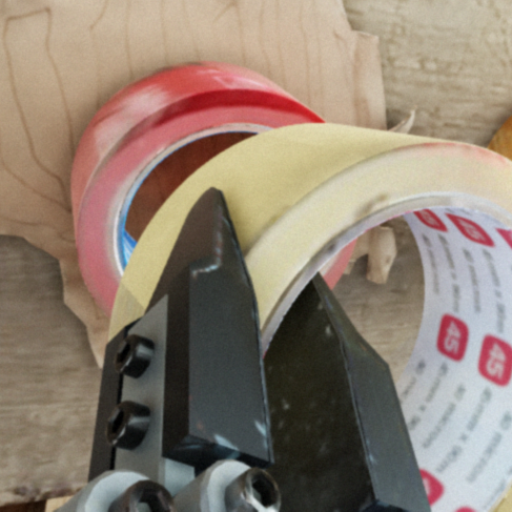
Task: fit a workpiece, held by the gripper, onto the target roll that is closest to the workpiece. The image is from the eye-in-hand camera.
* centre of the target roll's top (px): (231, 231)
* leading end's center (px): (309, 318)
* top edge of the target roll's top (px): (222, 89)
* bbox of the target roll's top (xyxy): [75, 88, 362, 355]
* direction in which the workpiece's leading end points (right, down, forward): [-0.51, -0.14, 0.85]
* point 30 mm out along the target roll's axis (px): (255, 271)
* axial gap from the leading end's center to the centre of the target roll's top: 69.4 mm

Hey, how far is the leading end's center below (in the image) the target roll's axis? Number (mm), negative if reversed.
-6.7

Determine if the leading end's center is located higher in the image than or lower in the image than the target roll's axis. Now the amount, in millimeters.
higher, 6.7 mm

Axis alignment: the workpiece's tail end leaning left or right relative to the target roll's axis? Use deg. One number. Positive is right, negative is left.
9

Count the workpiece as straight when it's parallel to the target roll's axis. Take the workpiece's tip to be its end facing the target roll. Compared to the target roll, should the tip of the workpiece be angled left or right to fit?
Right.

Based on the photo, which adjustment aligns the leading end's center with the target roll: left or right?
left

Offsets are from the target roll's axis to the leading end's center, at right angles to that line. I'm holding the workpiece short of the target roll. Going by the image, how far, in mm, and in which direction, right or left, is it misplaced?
3.1 mm, right

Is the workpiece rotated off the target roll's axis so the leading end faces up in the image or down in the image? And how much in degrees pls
down, 10 deg

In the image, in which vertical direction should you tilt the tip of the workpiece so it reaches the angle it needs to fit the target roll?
Up
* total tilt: 14 deg
